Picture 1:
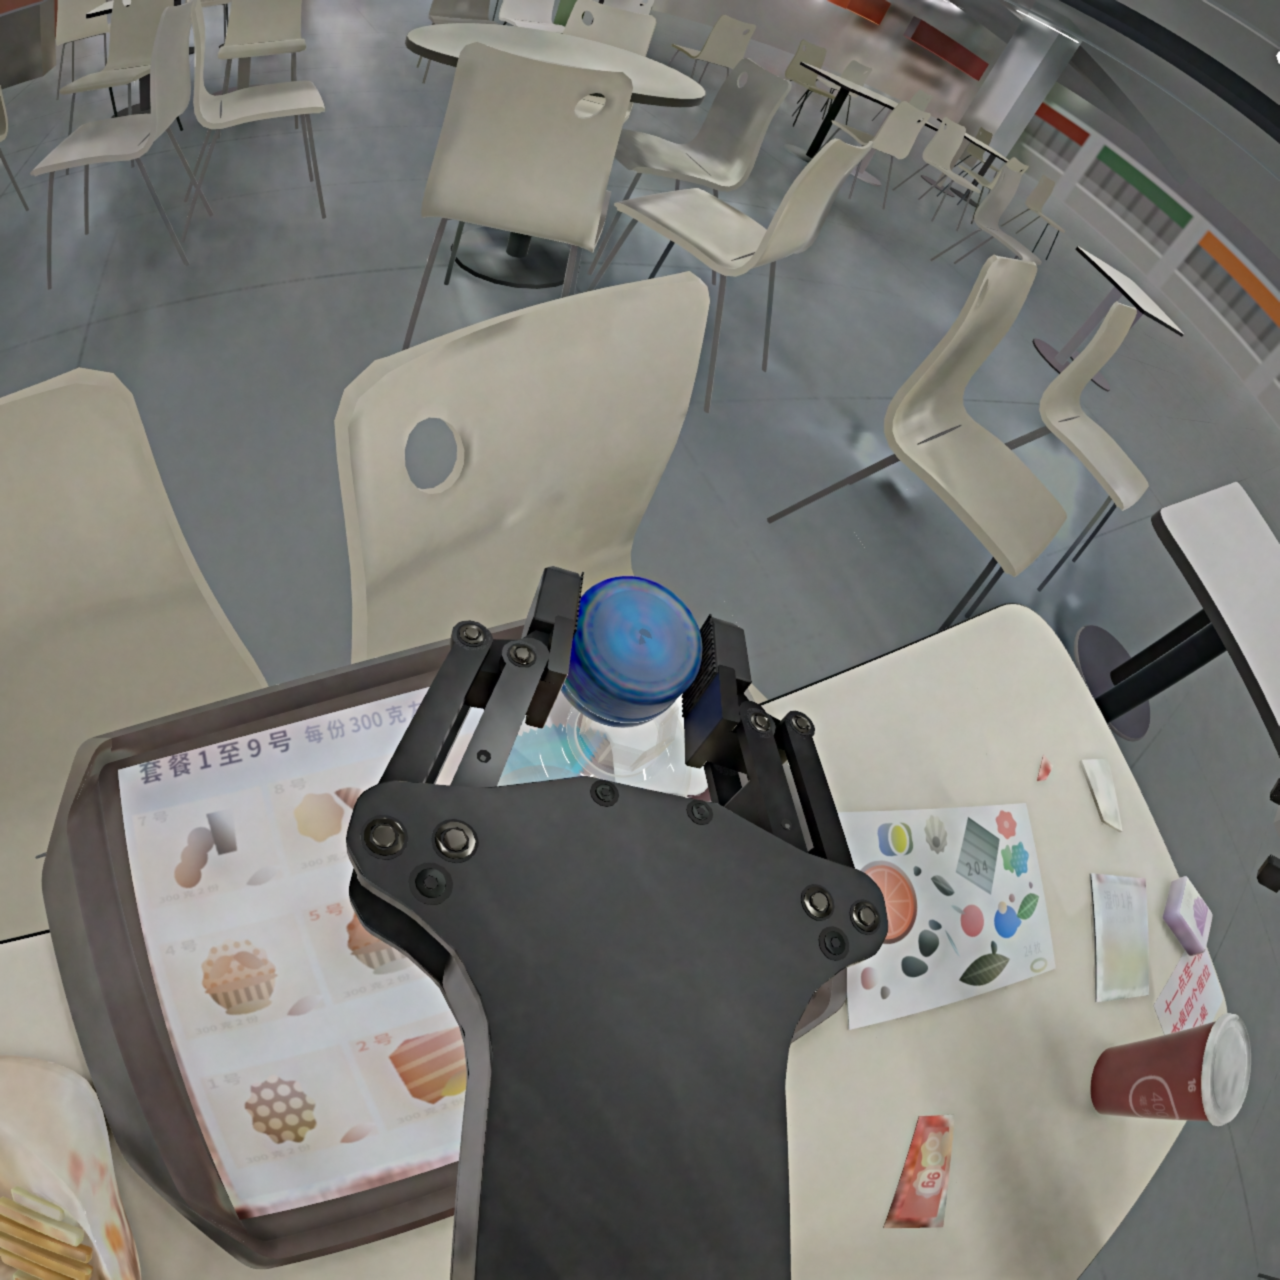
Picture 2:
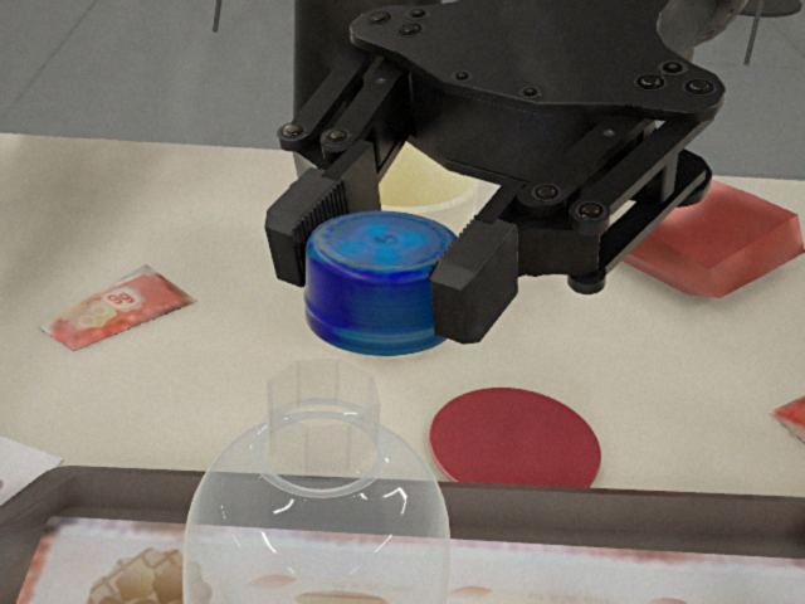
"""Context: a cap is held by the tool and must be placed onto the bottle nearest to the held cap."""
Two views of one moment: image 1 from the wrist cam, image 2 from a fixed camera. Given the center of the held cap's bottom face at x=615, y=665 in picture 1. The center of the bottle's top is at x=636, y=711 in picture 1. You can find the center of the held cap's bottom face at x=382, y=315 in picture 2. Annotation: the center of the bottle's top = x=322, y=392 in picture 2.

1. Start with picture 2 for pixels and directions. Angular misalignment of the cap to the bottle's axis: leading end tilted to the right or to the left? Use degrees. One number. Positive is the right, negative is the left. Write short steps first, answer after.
Leading end at x=382, y=315
10 mm back along its center line: x=383, y=272
If it were straight, that would be at x=385, y=274
The difference has a component of 1.2 px to the left
At about 5.05 px/mm, that's 1.2 / 5.05 = 0.2 mm
Its upper end leans asin(0.2 / 10) = 1° that way, so its leading end points to the right
Answer: 1
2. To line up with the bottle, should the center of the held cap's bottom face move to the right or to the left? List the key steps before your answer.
Leading end at x=382, y=315, bottle at x=322, y=392
Gap along the axis ≈ 25.3 mm
Pushed straight on, it lands at x=375, y=410
Its miss has a component of 53.9 px to the right
Scale that way ≈ 4.55 px/mm
Offset = 53.9 / 4.55 = 11.8 mm
Answer: left
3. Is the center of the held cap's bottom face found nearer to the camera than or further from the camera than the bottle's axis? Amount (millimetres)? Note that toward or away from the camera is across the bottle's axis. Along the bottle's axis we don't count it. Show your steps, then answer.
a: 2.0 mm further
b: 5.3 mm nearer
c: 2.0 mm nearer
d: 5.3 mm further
Picture 2: leading end at x=382, y=315, bottle at x=322, y=392
Picture 1: leading end at x=615, y=665, bottle at x=636, y=711
Let g be the gap along the axis, d the offset away from picture 2's camera, and s the offset to the right in picture 2
s ≈ 11.8 mm
In picture 2 it looks 15.8 mm out along the axis: 0.77 g + 0.64 d - 0.02 s = 15.8
In picture 1 it looks -10.5 mm across the axis (right is positive): 0.87 d - 0.5 s = -10.5
Solving: g = 25.2 mm, d = -5.3 mm
Answer: b
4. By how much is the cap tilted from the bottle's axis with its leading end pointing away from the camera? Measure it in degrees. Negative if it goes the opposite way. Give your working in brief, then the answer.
If it were straight, the cap would be seen about 55° from end-on
It's seen about 60° from end-on
Its upper end leans 60 - 55 = 5° further from the camera, so its leading end points nearer to the camera
Answer: -5
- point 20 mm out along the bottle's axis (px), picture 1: x=659, y=680
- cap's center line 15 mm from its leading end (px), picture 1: x=637, y=638
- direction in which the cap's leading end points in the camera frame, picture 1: [-0.36, 0.42, 0.84]
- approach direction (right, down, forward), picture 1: [-0.30, 0.48, 0.82]
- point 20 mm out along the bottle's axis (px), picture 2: x=324, y=319
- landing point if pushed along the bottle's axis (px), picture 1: x=590, y=707
